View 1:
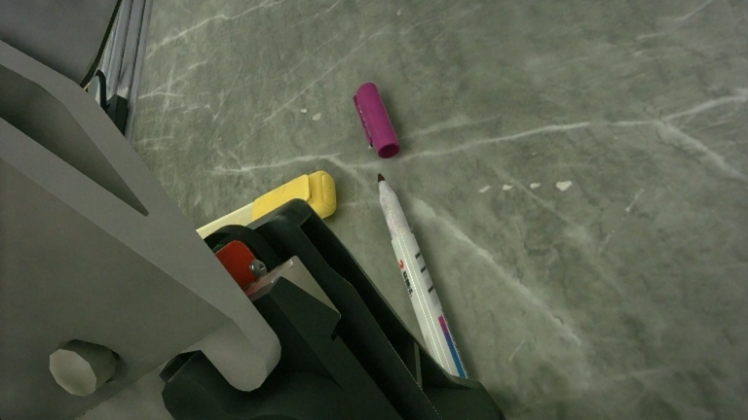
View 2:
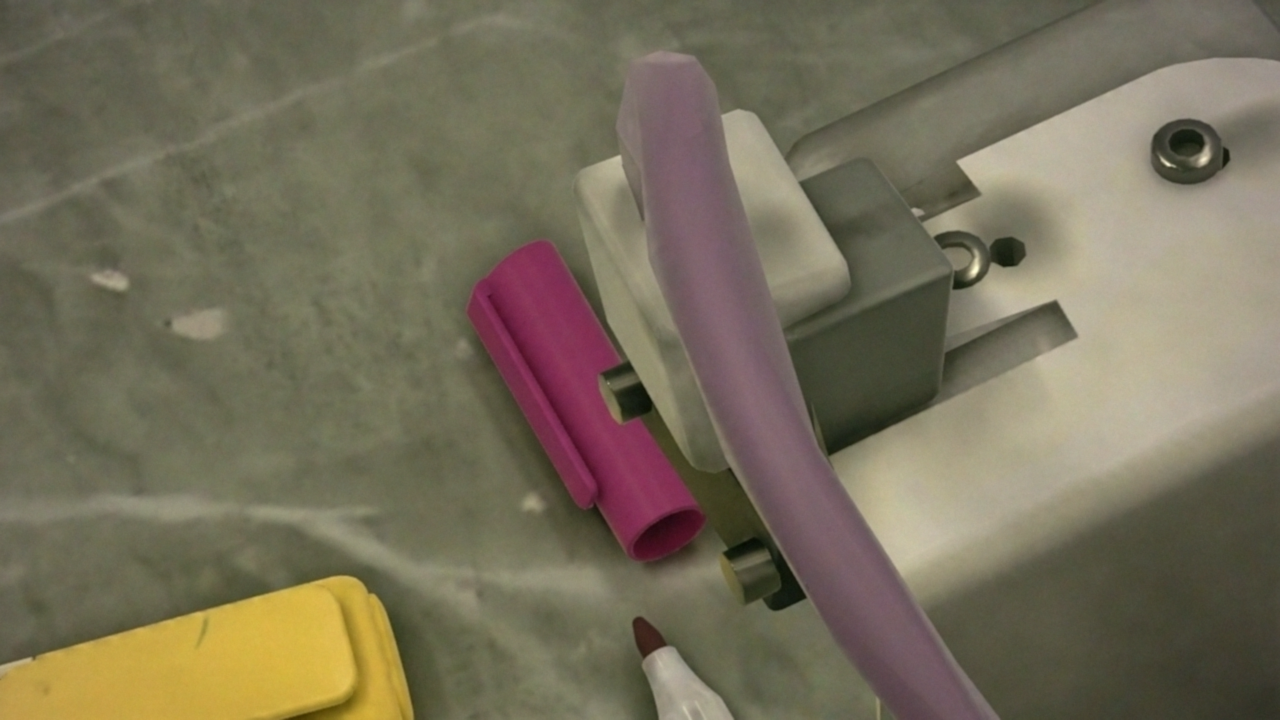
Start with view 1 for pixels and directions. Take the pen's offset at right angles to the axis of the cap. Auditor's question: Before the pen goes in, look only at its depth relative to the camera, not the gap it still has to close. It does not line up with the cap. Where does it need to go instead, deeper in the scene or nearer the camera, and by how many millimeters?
Nearer the camera, 2.7 mm

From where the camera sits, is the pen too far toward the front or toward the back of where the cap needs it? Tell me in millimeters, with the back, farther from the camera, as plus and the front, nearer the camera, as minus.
+2.7 mm

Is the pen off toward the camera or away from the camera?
away from the camera

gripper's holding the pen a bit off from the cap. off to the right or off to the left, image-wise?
to the left

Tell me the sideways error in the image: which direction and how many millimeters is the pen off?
Left, 7.9 mm

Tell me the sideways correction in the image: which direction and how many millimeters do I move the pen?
Right, 7.9 mm
